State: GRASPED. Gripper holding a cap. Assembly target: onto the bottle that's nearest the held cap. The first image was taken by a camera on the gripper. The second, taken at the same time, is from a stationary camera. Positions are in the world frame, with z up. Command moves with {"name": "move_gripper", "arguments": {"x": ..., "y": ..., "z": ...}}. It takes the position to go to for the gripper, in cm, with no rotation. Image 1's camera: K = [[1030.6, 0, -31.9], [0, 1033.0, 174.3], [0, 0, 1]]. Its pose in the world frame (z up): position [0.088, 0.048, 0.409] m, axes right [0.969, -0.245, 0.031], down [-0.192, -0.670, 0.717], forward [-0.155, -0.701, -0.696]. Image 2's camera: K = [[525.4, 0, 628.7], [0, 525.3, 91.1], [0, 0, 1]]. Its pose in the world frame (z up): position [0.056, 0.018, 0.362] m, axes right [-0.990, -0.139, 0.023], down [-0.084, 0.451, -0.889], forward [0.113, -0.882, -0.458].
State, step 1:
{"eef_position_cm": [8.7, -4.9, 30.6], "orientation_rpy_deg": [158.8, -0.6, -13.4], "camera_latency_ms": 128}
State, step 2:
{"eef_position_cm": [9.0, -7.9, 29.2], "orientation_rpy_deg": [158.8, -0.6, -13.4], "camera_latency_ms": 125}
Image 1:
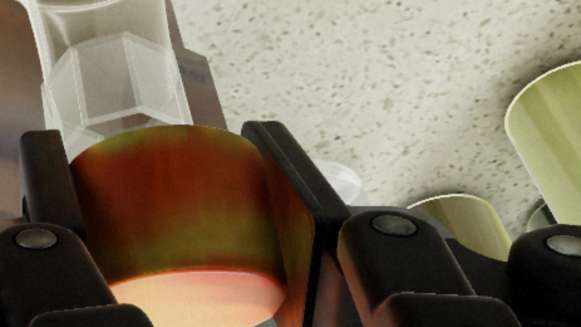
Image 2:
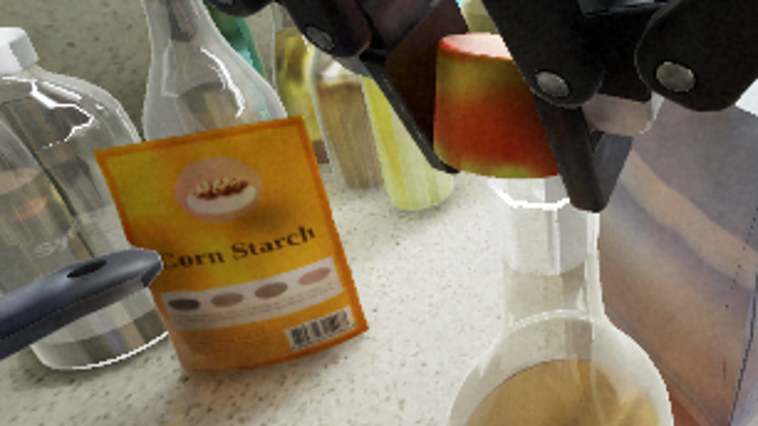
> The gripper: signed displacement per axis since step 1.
[0.3, -3.0, -1.4]

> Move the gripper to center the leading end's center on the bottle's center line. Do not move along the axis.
{"name": "move_gripper", "arguments": {"x": 8.5, "y": -8.6, "z": 29.2}}

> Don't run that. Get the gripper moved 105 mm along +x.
{"name": "move_gripper", "arguments": {"x": 19.5, "y": -7.9, "z": 29.2}}
